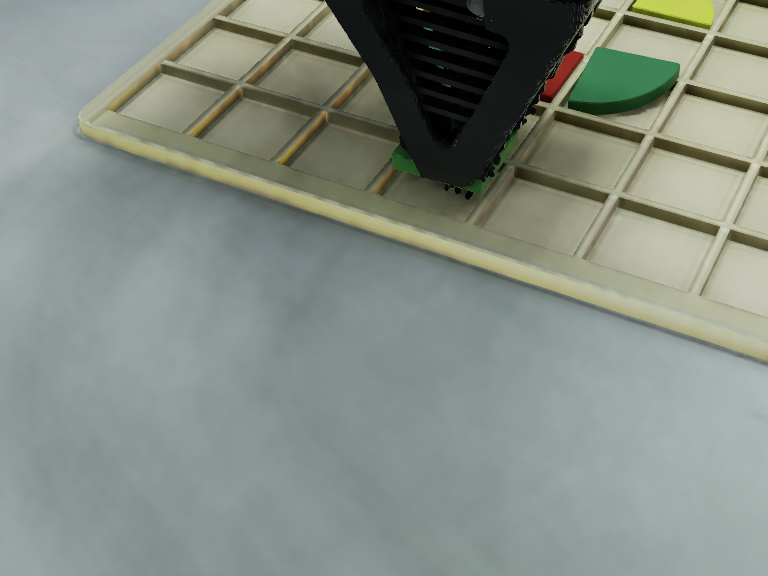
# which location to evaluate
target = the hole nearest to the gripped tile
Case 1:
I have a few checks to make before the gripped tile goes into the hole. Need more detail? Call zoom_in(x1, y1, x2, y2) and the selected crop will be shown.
zoom_in(310, 0, 640, 330)
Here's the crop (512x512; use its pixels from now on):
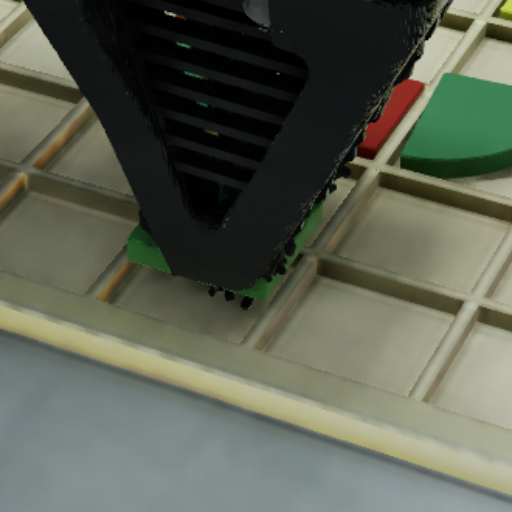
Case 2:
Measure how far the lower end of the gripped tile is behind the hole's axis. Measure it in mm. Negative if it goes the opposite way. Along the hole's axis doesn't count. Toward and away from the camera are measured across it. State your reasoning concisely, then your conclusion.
Lower end at [225, 239], hole at [201, 276]
Gap along the axis ≈ 4.9 mm
Pushed straight in, it lands at [225, 262]
Its miss has a component of 14.3 px away from the viewer
Scale that way ≈ 3.5 px/mm
Offset = 14.3 / 3.5 = 4.1 mm
Answer: 4.1
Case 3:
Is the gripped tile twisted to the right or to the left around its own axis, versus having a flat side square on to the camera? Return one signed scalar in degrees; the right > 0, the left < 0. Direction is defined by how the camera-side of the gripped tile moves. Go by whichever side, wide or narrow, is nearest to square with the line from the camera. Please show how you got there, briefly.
Across its lower end, its midline runs from [158, 219] to [294, 260]
Square to the camera, that would run from [151, 236] to [300, 243]
So it's rolled about 22° to the left
Answer: -22
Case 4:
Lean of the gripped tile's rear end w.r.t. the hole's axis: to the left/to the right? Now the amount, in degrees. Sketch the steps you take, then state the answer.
Lower end at [225, 239]
10 mm back along its center line: [228, 192]
If it were straight, that would be at [226, 192]
The difference has a component of 1.6 px to the right
At about 5.91 px/mm, that's 1.6 / 5.91 = 0.3 mm
Its rear end leans asin(0.3 / 10) = 2° that way, so its lower end points to the left
Answer: 2° right
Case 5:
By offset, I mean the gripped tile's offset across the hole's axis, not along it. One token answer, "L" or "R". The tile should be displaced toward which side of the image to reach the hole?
L
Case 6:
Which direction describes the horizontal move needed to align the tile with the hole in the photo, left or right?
Left
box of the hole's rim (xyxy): [93, 214, 306, 344]
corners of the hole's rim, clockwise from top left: [165, 214], [306, 254], [239, 344], [93, 299]
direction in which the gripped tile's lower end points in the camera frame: [0.00, 0.73, 0.68]
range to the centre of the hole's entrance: 32.2 cm
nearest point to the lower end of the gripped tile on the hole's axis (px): [201, 253]
